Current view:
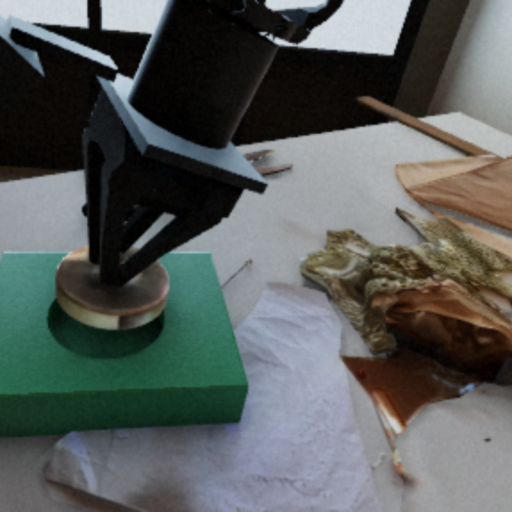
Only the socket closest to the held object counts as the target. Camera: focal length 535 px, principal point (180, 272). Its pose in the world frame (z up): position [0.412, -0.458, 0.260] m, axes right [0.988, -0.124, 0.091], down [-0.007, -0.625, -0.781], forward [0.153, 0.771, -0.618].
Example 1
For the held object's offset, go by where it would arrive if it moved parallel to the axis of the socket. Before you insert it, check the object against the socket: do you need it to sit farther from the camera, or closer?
Closer
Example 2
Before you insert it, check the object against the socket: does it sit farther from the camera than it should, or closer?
Farther
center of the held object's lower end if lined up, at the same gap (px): (106, 308)
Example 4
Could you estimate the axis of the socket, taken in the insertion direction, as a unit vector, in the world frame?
[0.00, 0.00, -1.00]
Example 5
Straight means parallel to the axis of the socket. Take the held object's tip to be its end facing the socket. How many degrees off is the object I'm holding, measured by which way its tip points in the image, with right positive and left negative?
-4°
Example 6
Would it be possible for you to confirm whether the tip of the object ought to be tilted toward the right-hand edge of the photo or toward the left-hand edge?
It ought to be tilted toward the right-hand edge.
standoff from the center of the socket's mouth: 5.3 mm
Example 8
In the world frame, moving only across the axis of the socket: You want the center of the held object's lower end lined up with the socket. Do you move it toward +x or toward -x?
-x
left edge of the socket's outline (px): (47, 315)
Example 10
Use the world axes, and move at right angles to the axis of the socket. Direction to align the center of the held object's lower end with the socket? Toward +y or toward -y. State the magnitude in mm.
-y, 15.4 mm
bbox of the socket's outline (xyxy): [47, 278, 164, 358]
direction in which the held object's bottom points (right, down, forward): [-0.15, 0.78, 0.61]
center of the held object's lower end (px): (112, 292)
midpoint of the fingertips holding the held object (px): (105, 273)
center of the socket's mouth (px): (106, 315)
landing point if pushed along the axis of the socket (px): (111, 298)
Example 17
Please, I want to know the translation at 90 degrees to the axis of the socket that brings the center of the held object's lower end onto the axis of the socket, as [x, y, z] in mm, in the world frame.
[-3.5, -15.4, 0.0]
